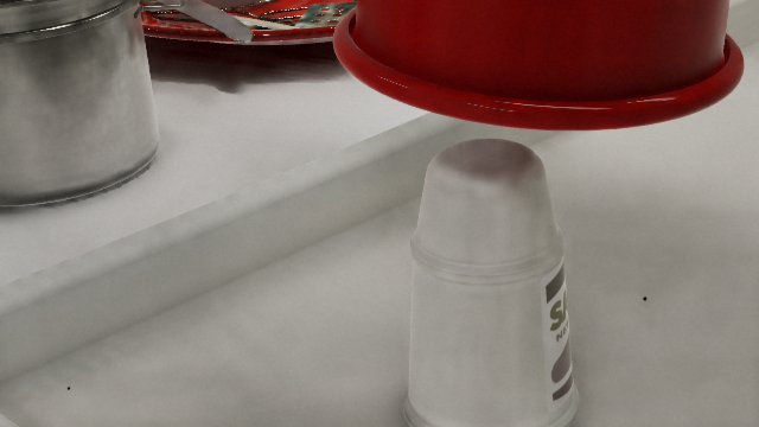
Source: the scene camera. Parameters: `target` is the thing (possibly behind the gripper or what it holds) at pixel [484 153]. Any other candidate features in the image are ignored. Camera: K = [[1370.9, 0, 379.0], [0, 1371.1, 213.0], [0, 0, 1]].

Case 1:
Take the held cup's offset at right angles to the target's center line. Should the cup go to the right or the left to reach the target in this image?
The left
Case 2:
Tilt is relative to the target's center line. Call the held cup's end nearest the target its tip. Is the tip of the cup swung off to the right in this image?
No.
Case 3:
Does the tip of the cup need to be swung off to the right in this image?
Yes.
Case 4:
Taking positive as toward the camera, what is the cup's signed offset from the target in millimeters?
+2.3 mm
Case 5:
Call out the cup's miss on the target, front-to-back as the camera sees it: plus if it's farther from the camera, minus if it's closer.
-2.3 mm
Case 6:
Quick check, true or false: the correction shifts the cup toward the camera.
False
